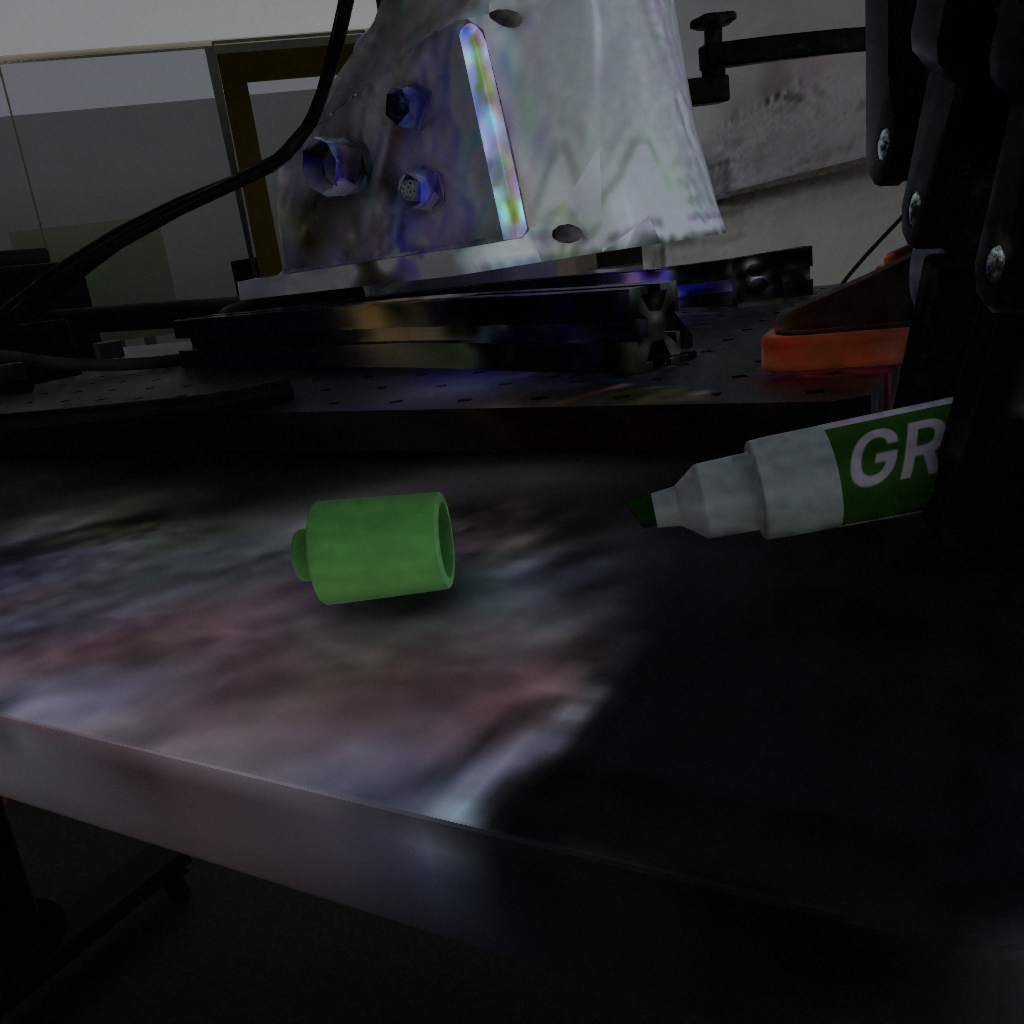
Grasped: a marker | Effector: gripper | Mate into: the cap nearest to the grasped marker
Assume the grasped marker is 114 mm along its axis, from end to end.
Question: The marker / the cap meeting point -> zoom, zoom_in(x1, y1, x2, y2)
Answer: zoom_in(360, 240, 840, 720)
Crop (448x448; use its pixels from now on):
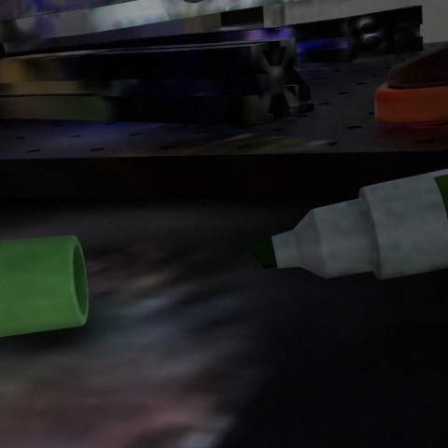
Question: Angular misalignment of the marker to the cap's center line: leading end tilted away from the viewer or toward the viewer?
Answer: away
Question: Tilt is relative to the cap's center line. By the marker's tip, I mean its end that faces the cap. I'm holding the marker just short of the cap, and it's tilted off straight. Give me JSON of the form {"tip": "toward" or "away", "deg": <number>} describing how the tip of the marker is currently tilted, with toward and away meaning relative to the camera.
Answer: {"tip": "away", "deg": 3.5}
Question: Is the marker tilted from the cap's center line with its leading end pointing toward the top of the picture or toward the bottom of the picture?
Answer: down
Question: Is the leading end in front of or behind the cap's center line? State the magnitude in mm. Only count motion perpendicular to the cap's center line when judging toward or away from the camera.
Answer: in front, 1.6 mm
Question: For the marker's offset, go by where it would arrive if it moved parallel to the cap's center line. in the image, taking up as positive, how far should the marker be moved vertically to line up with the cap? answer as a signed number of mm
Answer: -1.5 mm
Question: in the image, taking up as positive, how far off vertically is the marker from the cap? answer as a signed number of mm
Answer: +1.5 mm
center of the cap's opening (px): (80, 280)
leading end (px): (249, 254)
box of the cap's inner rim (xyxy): [73, 244, 86, 315]
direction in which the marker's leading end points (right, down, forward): [-0.97, 0.20, 0.15]
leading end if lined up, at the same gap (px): (250, 262)
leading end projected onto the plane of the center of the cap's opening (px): (78, 272)
